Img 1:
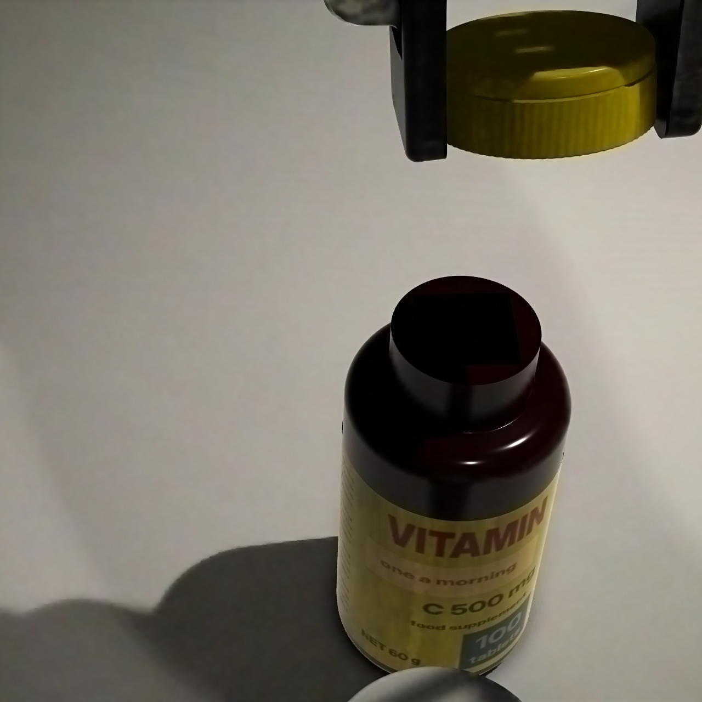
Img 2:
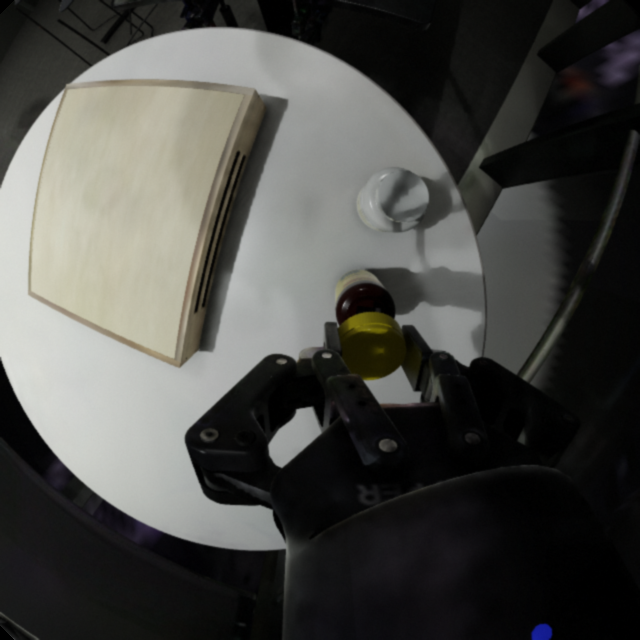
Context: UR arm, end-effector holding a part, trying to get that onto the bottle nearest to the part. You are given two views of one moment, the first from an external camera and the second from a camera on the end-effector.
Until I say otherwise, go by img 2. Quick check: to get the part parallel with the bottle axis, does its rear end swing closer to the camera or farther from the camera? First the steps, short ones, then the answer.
Leading end at (368, 339)
10 mm back along its center line: (370, 351)
If it were straight, that would be at (370, 346)
The difference has a component of 5.5 px farther from the camera
At about 1.67 px/mm, that's 5.5 / 1.67 = 3.3 mm
Its rear end leans asin(3.3 / 10) = 19° that way, so its leading end points closer to the camera
Answer: Closer

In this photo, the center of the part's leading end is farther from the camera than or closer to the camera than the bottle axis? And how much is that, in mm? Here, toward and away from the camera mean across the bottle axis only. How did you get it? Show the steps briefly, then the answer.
Img 2: leading end at (368, 339), bottle at (368, 320)
Img 1: leading end at (542, 118), bottle at (466, 328)
Let g be the gap along the axis, d the offset away from img 2's camera, and s the offset to the right in img 2
s ≈ -4.3 mm
In img 2 it looks 10.5 mm out along the axis: 0.31 g + 0.95 d + 0.03 s = 10.5
In img 1 it looks 38.8 mm out along the axis: 0.69 g + 0.58 d - 0.43 s = 38.8
Solving: g = 60.8 mm, d = -8.7 mm
Answer: Closer, 8.7 mm
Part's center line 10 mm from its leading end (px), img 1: (541, 64)
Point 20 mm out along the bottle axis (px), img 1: (474, 260)
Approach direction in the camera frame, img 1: [-0.03, 0.68, 0.74]
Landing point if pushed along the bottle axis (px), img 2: (359, 311)
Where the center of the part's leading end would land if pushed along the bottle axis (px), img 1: (506, 349)

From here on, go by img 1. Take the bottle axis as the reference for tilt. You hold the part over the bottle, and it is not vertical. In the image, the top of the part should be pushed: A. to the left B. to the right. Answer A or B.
B

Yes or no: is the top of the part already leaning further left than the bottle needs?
yes
